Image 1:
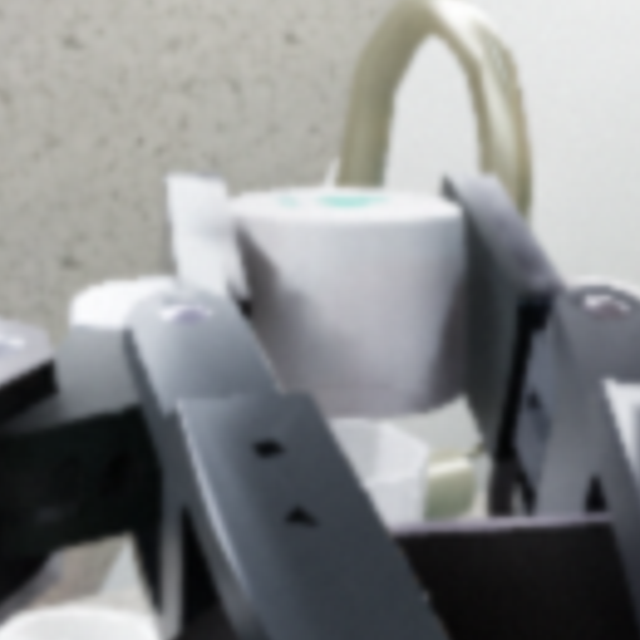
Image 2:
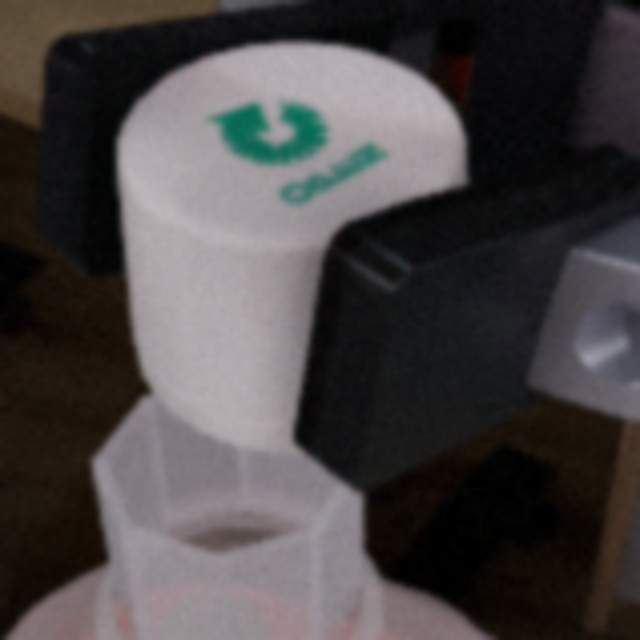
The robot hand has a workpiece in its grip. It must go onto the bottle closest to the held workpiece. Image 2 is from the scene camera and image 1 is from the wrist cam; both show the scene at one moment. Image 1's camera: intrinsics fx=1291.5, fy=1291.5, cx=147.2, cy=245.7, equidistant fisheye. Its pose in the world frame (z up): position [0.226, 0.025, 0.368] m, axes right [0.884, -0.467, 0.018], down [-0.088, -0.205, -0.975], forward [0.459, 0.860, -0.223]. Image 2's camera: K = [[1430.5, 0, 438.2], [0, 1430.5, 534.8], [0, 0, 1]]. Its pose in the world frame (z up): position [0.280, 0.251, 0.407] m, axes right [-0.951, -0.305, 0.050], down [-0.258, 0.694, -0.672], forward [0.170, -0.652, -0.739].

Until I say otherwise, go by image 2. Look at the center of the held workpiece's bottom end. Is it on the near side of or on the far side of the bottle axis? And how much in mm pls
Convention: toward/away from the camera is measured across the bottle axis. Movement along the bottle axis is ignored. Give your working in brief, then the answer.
Image 2: leading end at x=305, y=333, bottle at x=228, y=462
Image 1: leading end at x=338, y=384, bottle at x=334, y=449
Let g be the gap along the axis, d the offset away from image 2's camera, and s the offset to the right in image 2
s ≈ 8.3 mm
In image 2 it looks 12.0 mm out along the axis: 0.71 g + 0.7 d - 0.03 s = 12.0
In image 1 it looks 8.4 mm out along the axis: 0.93 g - 0.17 d - 0.32 s = 8.4
Solving: g = 12.7 mm, d = 4.6 mm
Answer: far side, 4.6 mm
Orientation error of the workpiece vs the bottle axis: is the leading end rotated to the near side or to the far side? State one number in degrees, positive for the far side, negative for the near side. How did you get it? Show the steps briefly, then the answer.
If it were straight, the workpiece would be seen about 50° from end-on
It's seen about 48° from end-on
Its upper end leans 50 - 48 = 2° to the near side, so its leading end points to the far side
Answer: 2
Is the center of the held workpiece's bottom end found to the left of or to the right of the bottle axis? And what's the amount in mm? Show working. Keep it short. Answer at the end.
Leading end at x=305, y=333, bottle at x=228, y=462
Gap along the axis ≈ 12.7 mm
Pushed straight on, it lands at x=308, y=428
Its miss has a component of 81.2 px right
Scale that way ≈ 9.75 px/mm
Offset = 81.2 / 9.75 = 8.3 mm
Answer: right, 8.3 mm
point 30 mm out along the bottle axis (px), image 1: x=347, y=236
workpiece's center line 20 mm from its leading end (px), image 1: x=344, y=229
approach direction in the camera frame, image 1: [-0.02, 0.97, 0.22]
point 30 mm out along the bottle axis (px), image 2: x=208, y=216
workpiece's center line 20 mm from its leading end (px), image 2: x=293, y=163
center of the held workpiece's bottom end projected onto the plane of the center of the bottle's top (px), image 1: x=332, y=476
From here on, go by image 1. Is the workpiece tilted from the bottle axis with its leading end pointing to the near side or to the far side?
near side
